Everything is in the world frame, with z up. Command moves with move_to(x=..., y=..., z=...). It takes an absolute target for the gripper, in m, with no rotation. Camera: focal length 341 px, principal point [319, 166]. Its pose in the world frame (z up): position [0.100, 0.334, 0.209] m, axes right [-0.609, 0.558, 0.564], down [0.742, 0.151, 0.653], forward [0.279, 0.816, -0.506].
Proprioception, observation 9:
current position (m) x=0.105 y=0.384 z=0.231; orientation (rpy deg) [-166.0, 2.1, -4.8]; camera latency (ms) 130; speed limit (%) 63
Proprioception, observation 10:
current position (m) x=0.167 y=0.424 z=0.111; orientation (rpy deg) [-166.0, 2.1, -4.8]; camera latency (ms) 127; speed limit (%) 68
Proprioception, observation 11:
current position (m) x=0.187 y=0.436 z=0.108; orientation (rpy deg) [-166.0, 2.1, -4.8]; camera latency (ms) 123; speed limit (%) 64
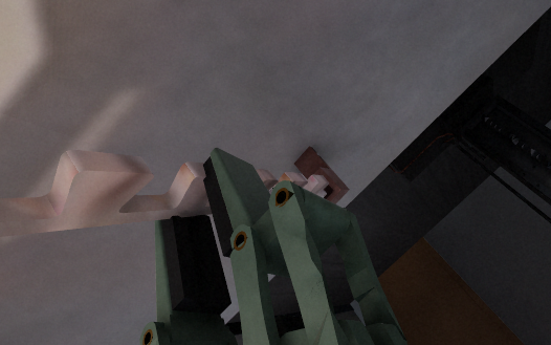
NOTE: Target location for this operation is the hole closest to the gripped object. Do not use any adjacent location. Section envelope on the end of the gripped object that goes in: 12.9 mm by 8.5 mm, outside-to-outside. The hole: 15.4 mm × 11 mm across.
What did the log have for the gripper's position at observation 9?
x=0.105 y=0.384 z=0.231

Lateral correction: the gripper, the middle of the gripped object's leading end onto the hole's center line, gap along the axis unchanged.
move_to(x=0.183, y=0.436, z=0.108)
